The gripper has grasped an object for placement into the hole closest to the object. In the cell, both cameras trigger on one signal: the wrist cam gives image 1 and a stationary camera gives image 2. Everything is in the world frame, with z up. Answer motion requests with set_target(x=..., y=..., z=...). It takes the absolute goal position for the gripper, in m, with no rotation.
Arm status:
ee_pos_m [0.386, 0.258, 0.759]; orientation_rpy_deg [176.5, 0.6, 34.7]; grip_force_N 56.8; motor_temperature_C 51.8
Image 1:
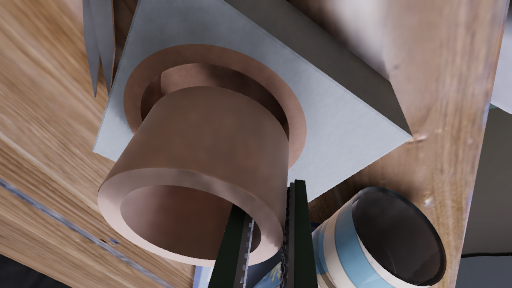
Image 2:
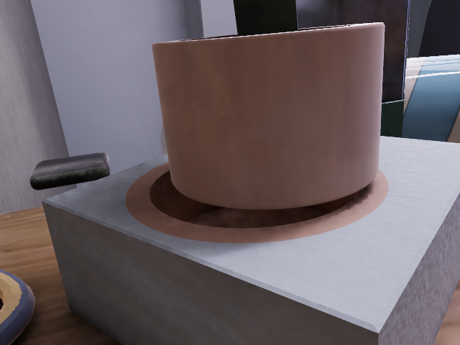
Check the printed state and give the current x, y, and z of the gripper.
[0.386, 0.258, 0.759]
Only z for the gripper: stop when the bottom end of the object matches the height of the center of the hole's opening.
set_target(x=0.386, y=0.258, z=0.755)
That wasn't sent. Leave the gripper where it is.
set_target(x=0.386, y=0.258, z=0.759)
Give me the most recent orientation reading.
[176.5, 0.6, 34.7]
